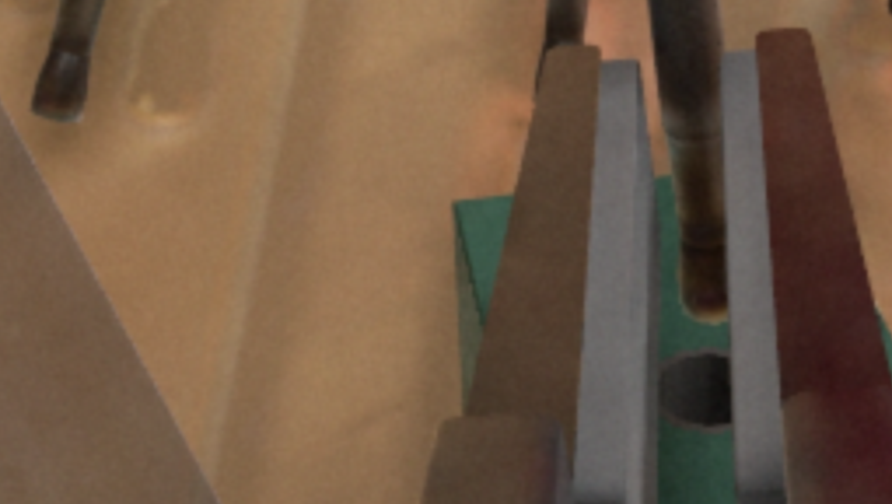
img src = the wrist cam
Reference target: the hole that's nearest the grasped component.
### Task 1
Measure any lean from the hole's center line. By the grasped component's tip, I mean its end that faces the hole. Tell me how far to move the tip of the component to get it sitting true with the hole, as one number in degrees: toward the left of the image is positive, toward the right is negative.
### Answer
6°
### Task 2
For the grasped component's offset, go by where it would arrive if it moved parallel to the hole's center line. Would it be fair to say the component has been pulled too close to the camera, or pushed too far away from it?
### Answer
pushed
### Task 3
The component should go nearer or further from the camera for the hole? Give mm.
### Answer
Nearer, 1.6 mm.
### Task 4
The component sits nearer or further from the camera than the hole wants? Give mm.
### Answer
Further, 1.6 mm.
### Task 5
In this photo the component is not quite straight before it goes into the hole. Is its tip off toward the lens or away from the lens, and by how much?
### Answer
Away from the lens, 2°
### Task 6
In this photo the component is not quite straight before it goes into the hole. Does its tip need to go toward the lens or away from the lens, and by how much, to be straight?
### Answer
Toward the lens, 2°
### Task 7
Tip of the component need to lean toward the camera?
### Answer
Yes
